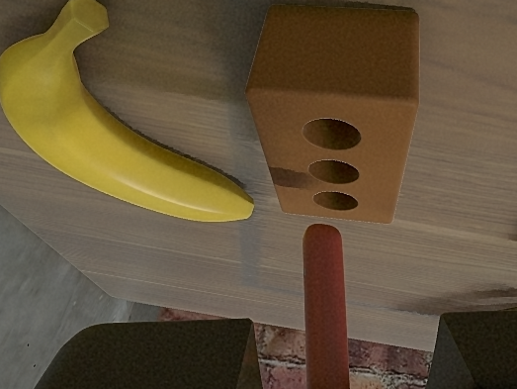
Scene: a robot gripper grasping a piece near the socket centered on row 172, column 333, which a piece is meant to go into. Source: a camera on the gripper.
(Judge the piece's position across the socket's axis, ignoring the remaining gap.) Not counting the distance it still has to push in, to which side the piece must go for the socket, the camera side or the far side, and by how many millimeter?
To the camera side, 10.1 mm.

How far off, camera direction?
10.1 mm too far from the camera.

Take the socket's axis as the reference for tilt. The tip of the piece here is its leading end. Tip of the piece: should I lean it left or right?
Right.

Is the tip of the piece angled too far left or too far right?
Too far left

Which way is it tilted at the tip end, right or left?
left

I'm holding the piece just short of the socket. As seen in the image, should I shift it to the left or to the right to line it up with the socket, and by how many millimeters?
To the right, 1.8 mm

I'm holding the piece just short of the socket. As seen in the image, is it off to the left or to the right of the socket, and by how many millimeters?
To the left, 1.8 mm

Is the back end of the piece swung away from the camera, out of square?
No

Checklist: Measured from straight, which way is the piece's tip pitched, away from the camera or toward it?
The tip is pitched 5° away from the camera.
